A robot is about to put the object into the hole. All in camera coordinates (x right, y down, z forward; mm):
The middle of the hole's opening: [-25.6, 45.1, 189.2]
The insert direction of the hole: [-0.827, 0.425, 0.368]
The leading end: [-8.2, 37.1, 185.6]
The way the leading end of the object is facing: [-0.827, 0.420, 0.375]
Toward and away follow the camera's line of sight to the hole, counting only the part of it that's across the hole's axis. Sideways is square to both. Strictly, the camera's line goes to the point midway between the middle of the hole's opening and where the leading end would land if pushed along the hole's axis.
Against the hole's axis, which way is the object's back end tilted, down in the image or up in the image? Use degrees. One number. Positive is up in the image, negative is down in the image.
0

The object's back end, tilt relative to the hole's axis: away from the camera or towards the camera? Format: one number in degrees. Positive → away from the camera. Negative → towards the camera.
0

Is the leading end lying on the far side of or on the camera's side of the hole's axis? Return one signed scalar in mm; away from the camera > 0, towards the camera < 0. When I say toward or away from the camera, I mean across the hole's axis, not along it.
3.8
